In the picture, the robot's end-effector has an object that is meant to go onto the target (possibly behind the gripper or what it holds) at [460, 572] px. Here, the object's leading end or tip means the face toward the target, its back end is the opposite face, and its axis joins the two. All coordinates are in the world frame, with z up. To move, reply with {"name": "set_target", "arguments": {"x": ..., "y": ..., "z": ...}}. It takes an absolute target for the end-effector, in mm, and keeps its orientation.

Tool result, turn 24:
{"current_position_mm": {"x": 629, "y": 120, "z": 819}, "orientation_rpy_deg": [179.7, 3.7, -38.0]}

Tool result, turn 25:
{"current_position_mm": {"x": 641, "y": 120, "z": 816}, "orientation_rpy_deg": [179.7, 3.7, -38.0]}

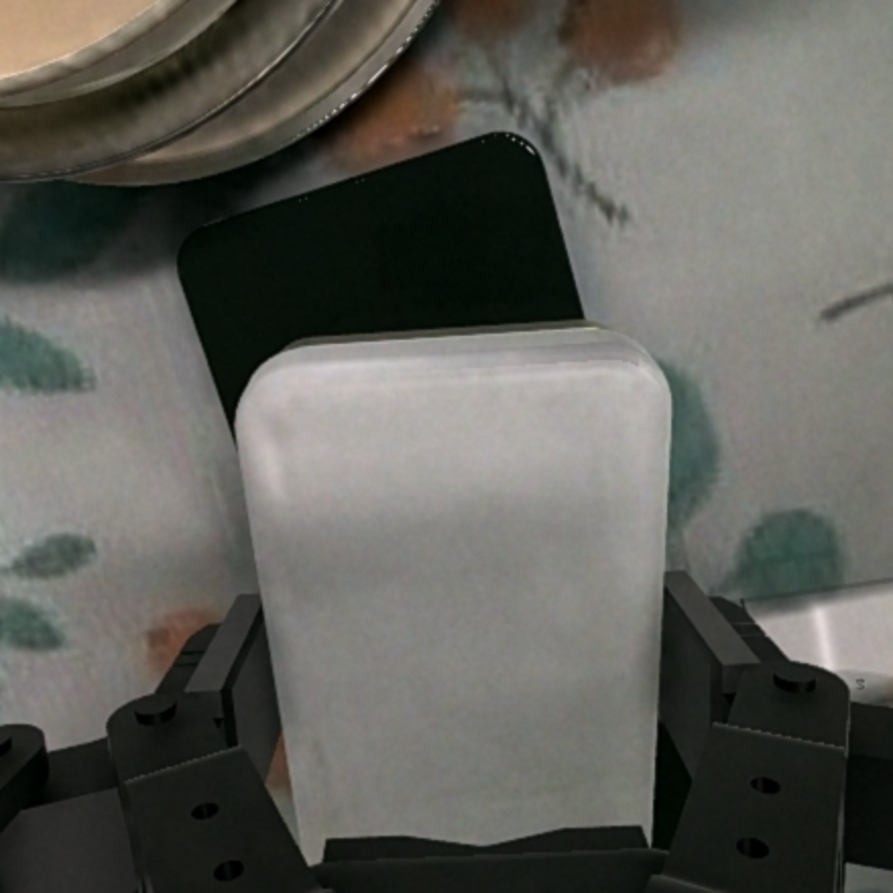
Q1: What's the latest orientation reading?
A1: [179.7, 3.7, -38.0]
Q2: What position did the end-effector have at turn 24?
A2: {"x": 629, "y": 120, "z": 819}
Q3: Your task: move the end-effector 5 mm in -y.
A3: {"name": "set_target", "arguments": {"x": 641, "y": 115, "z": 816}}
